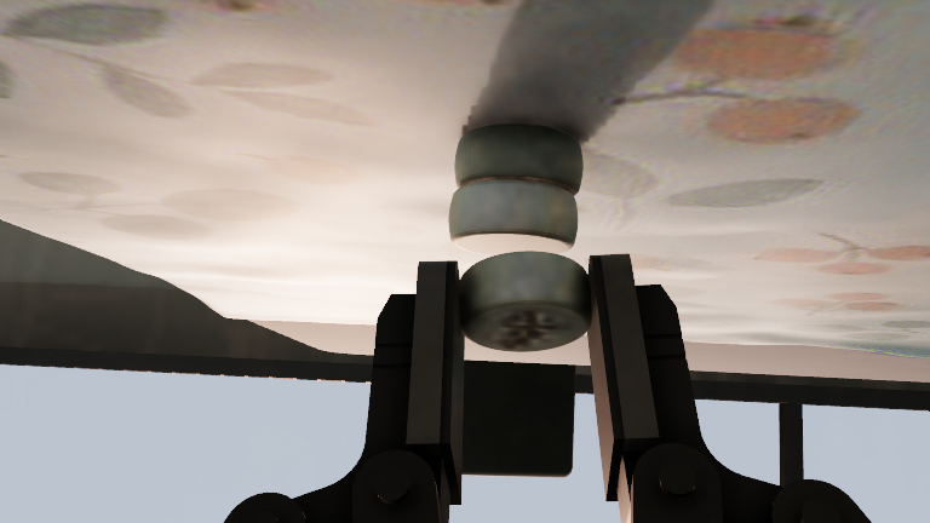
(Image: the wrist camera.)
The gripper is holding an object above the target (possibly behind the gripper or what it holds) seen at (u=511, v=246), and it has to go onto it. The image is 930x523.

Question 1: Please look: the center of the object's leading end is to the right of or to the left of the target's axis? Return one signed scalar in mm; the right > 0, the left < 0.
2.4
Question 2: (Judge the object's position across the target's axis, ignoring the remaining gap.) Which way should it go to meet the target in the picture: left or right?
Left
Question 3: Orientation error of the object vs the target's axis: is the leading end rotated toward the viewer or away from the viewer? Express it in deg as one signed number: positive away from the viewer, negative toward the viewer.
17
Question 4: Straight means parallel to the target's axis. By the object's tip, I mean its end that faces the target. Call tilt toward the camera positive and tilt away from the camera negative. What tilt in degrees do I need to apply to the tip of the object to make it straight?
+17°
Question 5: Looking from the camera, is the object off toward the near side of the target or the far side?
Near side
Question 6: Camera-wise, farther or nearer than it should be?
Nearer
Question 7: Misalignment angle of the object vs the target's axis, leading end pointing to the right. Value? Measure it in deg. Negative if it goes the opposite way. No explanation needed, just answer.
-5
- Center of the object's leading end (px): (523, 279)
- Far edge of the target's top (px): (511, 258)
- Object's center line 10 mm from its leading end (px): (526, 329)
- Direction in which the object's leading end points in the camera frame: [-0.02, -0.88, 0.47]
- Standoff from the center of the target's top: 7.1 mm
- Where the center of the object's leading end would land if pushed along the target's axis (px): (525, 241)
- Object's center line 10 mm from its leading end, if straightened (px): (521, 333)
